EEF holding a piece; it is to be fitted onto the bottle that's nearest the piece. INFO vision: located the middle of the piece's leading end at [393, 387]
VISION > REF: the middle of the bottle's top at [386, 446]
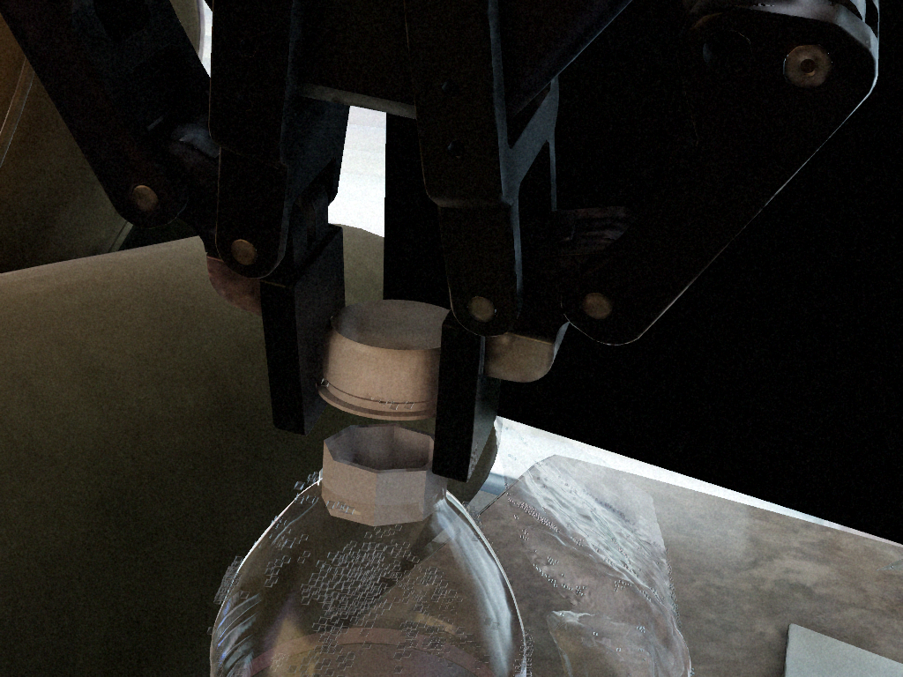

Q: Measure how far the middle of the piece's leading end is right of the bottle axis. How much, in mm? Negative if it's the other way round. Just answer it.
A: 0.5

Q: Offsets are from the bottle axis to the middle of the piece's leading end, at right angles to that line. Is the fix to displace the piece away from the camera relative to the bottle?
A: No

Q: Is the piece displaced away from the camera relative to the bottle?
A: Yes

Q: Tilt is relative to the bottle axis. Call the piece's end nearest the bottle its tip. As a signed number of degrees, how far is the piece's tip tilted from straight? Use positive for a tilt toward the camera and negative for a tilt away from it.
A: -5°

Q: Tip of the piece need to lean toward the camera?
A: Yes

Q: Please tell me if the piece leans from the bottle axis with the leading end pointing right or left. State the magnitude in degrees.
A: 0°

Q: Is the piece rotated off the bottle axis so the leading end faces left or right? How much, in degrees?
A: 0°

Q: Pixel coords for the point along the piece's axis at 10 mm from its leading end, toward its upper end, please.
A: [395, 341]

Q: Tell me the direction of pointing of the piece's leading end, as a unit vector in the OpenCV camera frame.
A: [-0.08, 0.92, 0.38]

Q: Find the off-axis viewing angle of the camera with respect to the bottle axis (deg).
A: 66°

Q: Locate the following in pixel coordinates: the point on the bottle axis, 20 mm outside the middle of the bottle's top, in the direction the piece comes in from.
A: [393, 350]

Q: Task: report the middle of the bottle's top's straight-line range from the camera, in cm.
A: 20.5 cm

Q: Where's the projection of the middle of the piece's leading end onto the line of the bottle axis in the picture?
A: [390, 396]

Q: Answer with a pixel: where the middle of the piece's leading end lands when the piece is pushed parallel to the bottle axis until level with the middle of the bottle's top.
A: [389, 436]

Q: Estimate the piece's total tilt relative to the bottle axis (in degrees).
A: 5°

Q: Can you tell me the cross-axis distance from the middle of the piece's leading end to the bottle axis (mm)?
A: 5.1 mm
